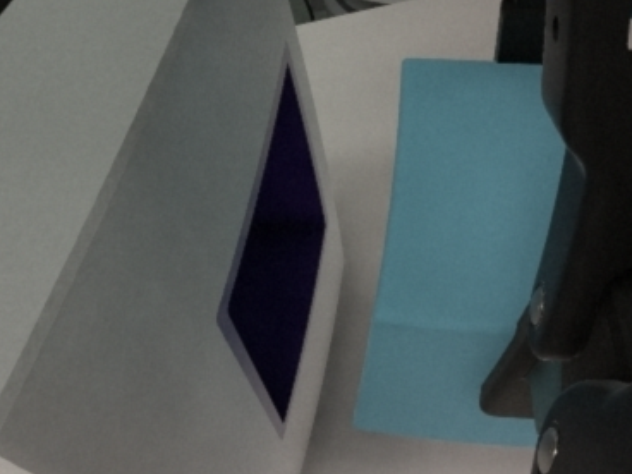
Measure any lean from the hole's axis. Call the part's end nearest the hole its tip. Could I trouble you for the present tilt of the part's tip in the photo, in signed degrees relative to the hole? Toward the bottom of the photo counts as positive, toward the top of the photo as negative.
-6°
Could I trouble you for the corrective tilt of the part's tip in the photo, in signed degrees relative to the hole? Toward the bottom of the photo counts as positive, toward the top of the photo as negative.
+6°
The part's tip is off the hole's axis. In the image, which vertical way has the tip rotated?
Up
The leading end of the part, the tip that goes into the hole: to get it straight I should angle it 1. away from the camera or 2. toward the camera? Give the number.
1
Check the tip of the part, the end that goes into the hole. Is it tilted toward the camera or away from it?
Toward the camera
